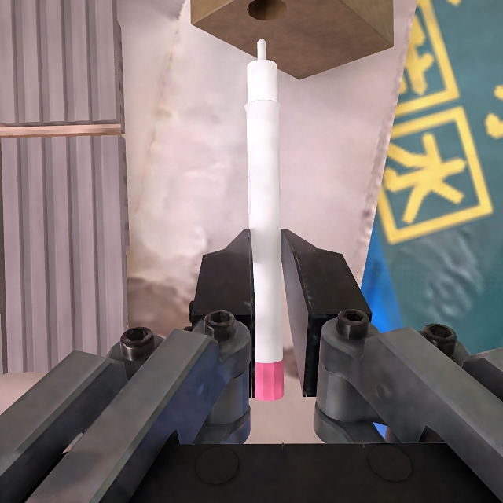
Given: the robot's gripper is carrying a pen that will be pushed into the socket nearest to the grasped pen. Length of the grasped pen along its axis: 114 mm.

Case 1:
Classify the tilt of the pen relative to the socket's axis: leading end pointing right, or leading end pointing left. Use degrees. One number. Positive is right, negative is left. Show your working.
Leading end at (261, 39)
50 mm back along its center line: (264, 196)
If it were straight, that would be at (263, 196)
The difference has a component of 1.1 px right
At about 3.13 px/mm, that's 1.1 / 3.13 = 0.4 mm
Its tail end leans asin(0.4 / 50) = 0° that way
Answer: 0

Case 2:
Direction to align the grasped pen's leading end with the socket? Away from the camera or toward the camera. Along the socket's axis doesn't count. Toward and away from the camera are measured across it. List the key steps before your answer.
Leading end at (261, 39), socket at (267, 9)
Gap along the axis ≈ 7.7 mm
Pushed straight in, it lands at (261, 15)
Its miss has a component of 5.9 px away from the camera
Scale that way ≈ 1.84 px/mm
Offset = 5.9 / 1.84 = 3.2 mm
Answer: toward

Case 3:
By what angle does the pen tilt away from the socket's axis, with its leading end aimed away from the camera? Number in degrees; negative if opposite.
-2

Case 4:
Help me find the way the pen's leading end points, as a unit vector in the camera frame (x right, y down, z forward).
[-0.02, -1.00, -0.02]
